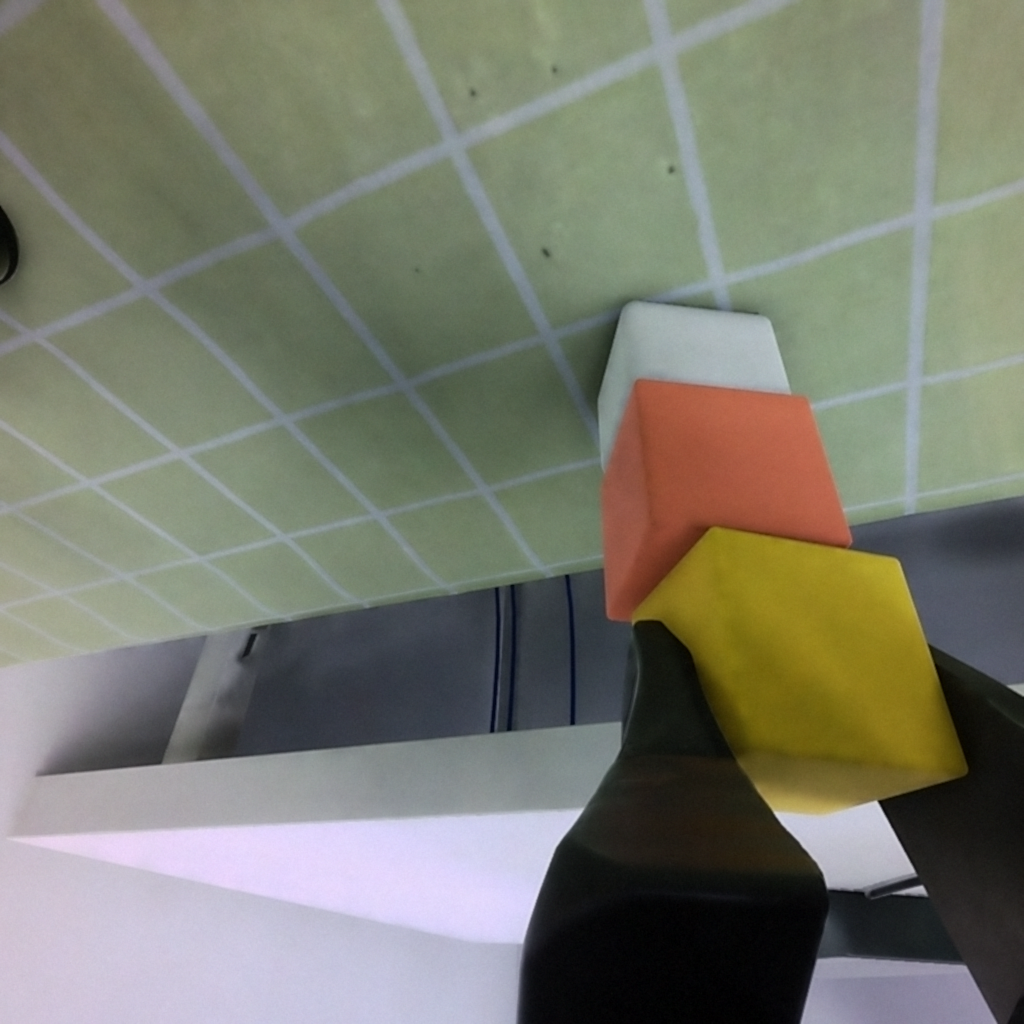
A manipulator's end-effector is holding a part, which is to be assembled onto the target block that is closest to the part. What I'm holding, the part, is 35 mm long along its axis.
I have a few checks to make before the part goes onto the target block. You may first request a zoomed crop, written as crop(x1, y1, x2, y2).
crop(434, 340, 1024, 930)
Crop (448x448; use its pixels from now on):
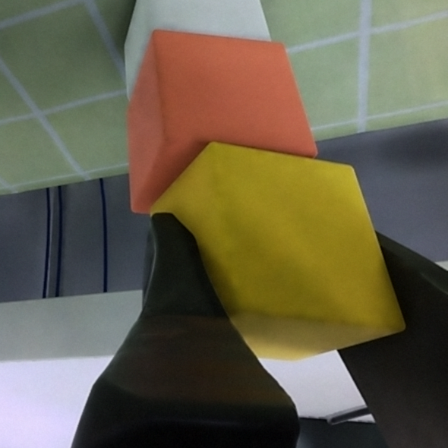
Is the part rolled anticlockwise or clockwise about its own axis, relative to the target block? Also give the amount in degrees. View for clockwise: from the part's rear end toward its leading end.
Clockwise, 9 deg
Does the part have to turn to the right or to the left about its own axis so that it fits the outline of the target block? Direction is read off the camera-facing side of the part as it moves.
Left
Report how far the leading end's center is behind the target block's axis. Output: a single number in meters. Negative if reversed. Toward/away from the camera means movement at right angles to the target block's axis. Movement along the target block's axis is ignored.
0.000
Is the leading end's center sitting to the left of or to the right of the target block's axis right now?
Right
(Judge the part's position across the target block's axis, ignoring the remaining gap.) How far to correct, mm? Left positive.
6 mm
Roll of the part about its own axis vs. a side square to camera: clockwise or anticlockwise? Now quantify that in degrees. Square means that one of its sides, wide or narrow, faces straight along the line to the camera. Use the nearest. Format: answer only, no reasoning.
Clockwise, 35 deg
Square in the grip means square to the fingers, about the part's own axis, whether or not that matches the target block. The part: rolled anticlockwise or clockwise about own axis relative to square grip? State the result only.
Clockwise
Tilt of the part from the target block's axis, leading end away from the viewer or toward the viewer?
Toward
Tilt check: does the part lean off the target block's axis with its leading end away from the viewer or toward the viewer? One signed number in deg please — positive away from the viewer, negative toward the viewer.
-3
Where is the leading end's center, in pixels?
(242, 187)
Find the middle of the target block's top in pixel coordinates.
(215, 187)
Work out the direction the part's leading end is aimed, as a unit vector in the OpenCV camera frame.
[0.03, -0.83, 0.56]
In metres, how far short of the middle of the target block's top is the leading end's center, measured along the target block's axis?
0.001 m
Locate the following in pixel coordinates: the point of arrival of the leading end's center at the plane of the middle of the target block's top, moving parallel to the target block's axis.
(241, 183)
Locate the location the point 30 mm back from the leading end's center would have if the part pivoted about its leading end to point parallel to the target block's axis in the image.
(267, 314)
